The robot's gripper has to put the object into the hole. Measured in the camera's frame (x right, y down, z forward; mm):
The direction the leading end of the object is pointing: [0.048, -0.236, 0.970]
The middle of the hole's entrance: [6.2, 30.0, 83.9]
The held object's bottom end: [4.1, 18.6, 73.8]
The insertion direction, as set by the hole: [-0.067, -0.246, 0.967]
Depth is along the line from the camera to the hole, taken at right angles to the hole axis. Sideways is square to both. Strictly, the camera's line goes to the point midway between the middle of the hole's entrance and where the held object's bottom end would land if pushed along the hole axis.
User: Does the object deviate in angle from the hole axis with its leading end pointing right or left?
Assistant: Right

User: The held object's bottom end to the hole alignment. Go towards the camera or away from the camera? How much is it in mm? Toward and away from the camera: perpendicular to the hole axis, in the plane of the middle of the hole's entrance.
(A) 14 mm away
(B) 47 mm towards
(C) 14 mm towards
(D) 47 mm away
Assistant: A

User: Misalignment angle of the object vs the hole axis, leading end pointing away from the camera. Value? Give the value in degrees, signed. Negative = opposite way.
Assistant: 2
